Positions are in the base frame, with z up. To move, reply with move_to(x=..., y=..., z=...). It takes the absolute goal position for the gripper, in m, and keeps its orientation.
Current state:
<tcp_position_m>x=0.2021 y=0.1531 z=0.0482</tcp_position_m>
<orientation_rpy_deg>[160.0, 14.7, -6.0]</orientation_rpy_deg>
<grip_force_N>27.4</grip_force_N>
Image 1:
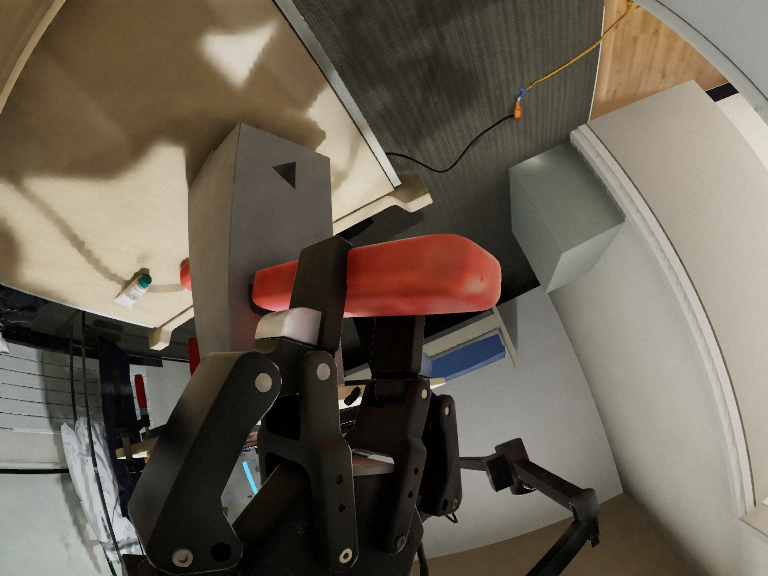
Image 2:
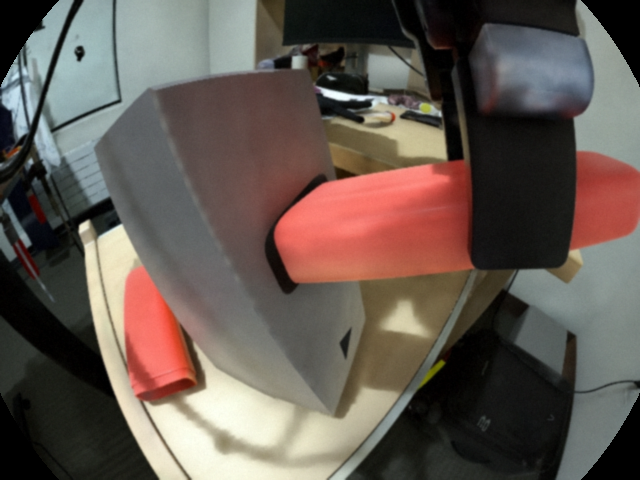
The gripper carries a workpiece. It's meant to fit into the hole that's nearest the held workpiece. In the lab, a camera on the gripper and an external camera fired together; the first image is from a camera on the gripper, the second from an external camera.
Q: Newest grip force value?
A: 27.4 N

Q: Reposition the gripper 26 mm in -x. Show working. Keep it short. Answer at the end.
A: Now at x=0.2021 y=0.1531 z=0.0482
Move by x=-0.0260 y=0.0000 z=0.0000
x: 0.2021 - 0.0260 = 0.1761
y: 0.1531 + 0.0000 = 0.1531
z: 0.0482 + 0.0000 = 0.0482
Answer: move_to(x=0.1761, y=0.1531, z=0.0482)
